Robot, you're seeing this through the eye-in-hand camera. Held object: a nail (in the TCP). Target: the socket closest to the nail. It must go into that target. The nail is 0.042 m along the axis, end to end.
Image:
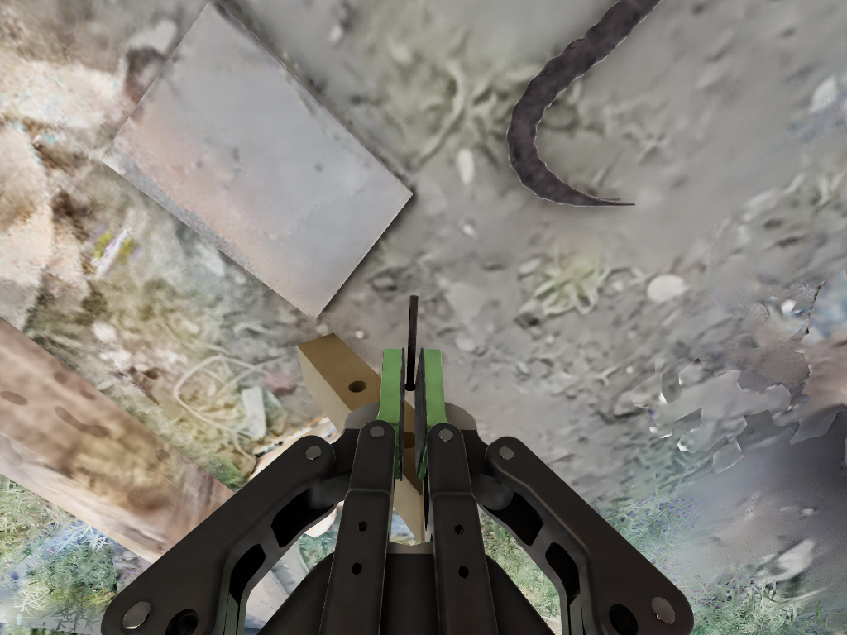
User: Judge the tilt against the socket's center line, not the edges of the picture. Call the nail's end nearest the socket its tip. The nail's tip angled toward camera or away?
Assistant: toward

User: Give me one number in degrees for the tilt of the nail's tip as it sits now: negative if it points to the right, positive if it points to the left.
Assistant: +4.5°

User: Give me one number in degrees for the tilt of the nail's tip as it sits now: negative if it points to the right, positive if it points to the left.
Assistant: +4.5°

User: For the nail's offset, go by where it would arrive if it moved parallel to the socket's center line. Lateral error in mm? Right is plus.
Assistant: 2 mm

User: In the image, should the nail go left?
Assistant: Yes
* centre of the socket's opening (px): (407, 440)
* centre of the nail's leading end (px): (410, 388)
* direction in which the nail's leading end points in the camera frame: [-0.05, 0.95, 0.31]
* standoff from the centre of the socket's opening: 31 mm
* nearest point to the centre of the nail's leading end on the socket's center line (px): (404, 388)
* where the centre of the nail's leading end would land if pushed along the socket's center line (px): (412, 439)
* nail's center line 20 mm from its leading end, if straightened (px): (408, 349)
